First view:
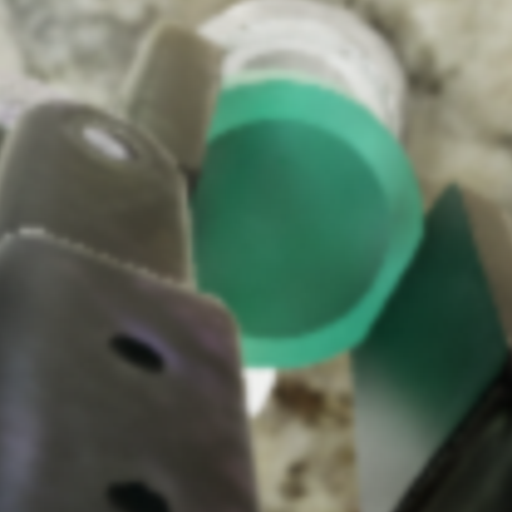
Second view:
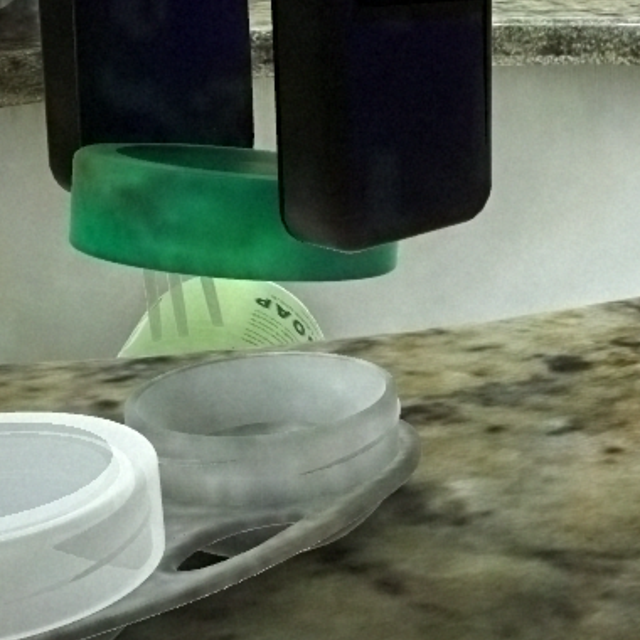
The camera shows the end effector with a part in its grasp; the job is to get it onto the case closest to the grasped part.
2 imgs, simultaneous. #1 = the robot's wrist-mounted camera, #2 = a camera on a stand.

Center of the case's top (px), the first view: (285,139)
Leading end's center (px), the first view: (272,207)
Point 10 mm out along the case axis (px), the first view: (280,170)
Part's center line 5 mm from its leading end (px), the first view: (275,220)
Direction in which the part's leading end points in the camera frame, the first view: [-0.12, -0.23, 0.97]
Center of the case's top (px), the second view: (262,391)
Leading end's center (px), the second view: (236,254)
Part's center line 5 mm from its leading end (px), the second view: (240,202)
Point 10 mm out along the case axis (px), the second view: (255,296)
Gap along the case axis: 15.0 mm
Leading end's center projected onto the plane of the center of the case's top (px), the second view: (248,399)
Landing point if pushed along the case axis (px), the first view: (279,158)
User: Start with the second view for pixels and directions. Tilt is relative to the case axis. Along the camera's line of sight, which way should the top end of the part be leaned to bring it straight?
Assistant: Toward the camera
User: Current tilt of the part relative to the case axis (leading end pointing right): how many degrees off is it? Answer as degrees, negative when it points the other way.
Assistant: -9
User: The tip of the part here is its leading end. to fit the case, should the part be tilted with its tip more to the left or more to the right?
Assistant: right
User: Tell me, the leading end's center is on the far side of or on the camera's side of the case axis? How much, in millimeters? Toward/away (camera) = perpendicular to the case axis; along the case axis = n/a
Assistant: Camera's side, 2.0 mm
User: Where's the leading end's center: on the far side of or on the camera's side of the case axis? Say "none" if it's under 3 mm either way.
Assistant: none
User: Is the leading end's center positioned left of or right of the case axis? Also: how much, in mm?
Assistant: Left, 1.4 mm
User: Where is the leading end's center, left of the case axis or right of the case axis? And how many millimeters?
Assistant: Left, 1.4 mm
